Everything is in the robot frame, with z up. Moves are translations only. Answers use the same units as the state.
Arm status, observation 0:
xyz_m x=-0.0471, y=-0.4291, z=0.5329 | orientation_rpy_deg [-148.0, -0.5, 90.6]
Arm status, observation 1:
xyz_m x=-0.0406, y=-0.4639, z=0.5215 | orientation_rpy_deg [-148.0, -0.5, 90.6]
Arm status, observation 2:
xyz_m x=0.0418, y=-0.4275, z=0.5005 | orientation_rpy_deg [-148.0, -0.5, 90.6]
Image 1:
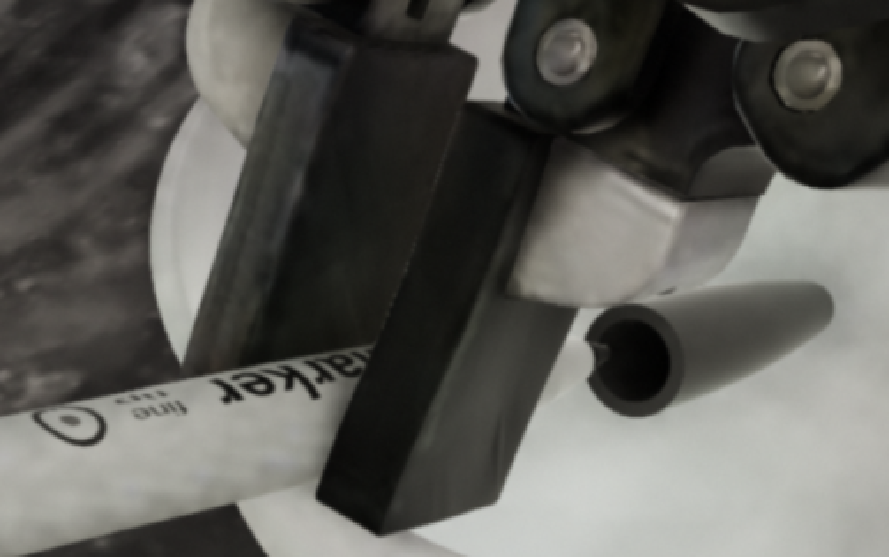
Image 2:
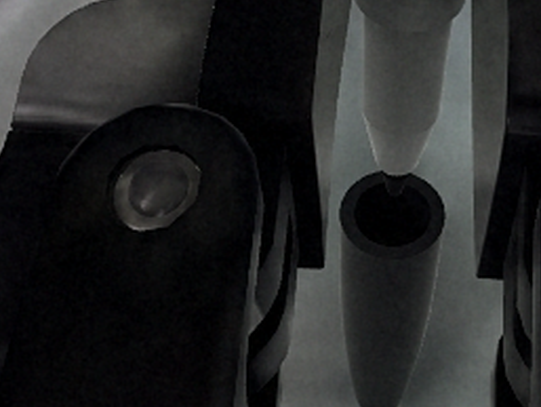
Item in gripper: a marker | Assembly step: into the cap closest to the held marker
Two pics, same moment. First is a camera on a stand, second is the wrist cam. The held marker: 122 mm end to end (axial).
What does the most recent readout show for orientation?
[-148.0, -0.5, 90.6]
